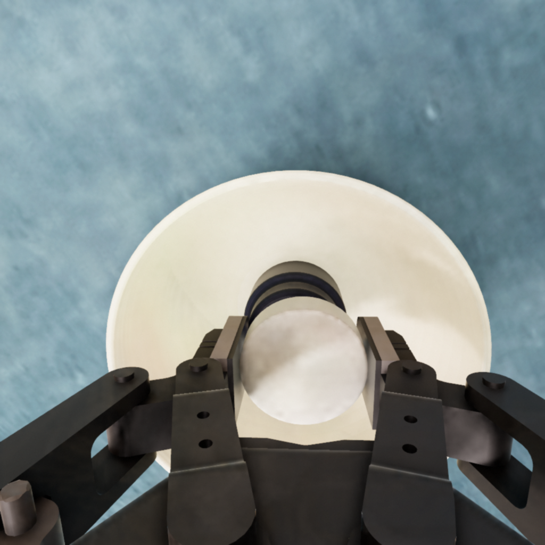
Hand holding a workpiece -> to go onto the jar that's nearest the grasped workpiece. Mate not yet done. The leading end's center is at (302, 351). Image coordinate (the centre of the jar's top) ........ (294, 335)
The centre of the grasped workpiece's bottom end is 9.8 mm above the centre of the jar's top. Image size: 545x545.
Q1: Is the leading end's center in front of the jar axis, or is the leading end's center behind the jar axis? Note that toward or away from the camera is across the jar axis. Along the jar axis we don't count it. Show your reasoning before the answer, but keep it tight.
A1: Leading end at (302, 351), jar at (294, 335)
Gap along the axis ≈ 9.8 mm
Pushed straight on, it lands at (302, 339)
Its miss has a component of 3.7 px away from the viewer
Scale that way ≈ 2.56 px/mm
Offset = 3.7 / 2.56 = 1.4 mm
=> Behind

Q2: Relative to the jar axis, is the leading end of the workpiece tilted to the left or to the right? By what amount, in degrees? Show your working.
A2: Leading end at (302, 351)
10 mm back along its center line: (303, 366)
If it were straight, that would be at (303, 366)
The difference has a component of 0.1 px to the right
At about 3.18 px/mm, that's 0.1 / 3.18 = 0.0 mm
Its back end leans asin(0.0 / 10) = 0° that way
=> 0 degrees

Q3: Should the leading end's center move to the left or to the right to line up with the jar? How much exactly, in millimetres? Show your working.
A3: Leading end at (302, 351), jar at (294, 335)
Gap along the axis ≈ 9.8 mm
Pushed straight on, it lands at (302, 339)
Its miss has a component of 8.1 px to the right
Scale that way ≈ 2.79 px/mm
Offset = 8.1 / 2.79 = 2.9 mm
=> 2.9 mm left
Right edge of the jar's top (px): (342, 336)
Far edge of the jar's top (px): (294, 378)
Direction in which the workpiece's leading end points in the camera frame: [0.06, -0.27, 0.96]
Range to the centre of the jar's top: 15.8 cm
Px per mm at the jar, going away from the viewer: 2.6
